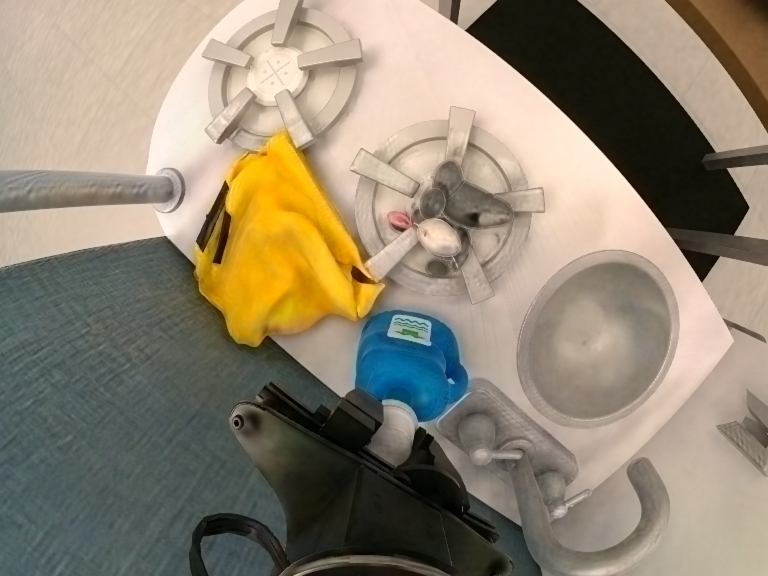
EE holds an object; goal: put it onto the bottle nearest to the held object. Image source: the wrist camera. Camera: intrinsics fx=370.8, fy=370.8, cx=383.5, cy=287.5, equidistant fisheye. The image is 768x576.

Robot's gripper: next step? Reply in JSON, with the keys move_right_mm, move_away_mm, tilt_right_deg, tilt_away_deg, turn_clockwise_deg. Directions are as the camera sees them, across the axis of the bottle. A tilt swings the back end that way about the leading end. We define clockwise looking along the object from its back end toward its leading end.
{"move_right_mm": 1.7, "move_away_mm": 3.1, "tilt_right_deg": -2, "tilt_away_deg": 9, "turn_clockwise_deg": 0}
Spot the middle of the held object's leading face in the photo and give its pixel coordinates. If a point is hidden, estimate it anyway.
[390, 424]
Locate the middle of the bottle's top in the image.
[396, 411]
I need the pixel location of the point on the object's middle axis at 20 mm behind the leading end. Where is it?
[388, 443]
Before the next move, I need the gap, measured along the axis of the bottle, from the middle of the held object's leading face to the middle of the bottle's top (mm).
17.2 mm
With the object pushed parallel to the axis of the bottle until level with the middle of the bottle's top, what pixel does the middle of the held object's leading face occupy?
[393, 405]
